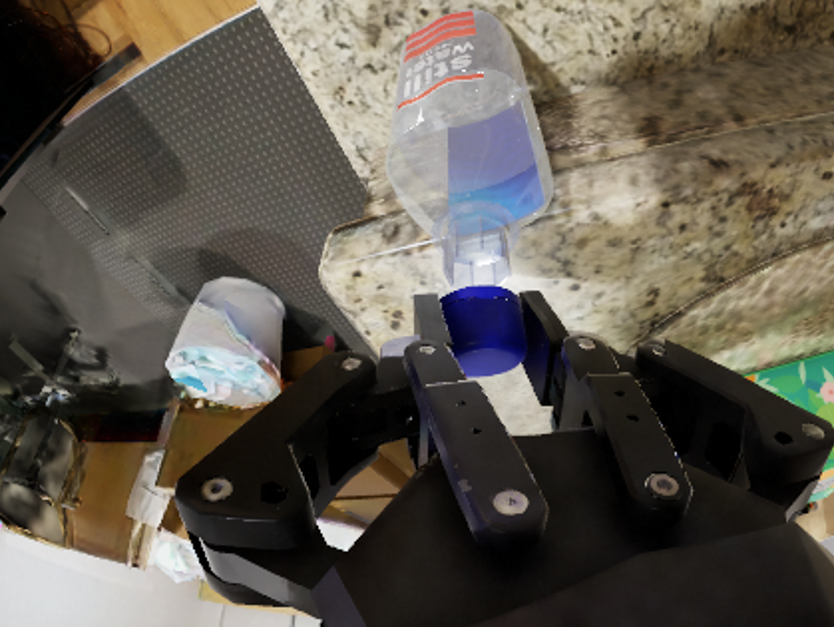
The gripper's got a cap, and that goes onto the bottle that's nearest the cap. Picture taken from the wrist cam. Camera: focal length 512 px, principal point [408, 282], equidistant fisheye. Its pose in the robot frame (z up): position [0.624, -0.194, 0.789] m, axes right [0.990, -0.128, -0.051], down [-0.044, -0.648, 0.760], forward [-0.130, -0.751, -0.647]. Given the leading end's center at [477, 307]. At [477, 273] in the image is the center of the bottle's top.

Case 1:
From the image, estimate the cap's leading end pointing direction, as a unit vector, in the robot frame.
[-0.06, 0.16, -0.98]
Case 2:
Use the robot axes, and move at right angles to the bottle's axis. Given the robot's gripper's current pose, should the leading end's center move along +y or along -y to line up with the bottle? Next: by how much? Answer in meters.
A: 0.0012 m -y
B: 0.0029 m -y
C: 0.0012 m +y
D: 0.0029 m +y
D
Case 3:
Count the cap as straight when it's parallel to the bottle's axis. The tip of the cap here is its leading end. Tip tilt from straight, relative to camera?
9° toward the camera.
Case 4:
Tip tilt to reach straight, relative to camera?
9° away from the camera.
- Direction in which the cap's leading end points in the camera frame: [-0.03, -0.85, 0.52]
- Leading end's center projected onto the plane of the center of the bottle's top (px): [475, 278]
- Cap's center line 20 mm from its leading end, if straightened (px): [479, 358]
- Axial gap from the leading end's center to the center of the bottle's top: 0.0127 m
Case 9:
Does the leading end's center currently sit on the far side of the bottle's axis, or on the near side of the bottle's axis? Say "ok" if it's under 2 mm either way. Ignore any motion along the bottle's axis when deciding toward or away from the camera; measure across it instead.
Far side
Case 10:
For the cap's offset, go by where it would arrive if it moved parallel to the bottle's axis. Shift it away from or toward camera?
Toward
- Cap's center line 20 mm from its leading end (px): [483, 362]
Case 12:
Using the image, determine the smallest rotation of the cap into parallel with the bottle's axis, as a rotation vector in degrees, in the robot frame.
[-9, -4, 0]
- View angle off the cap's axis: 62°
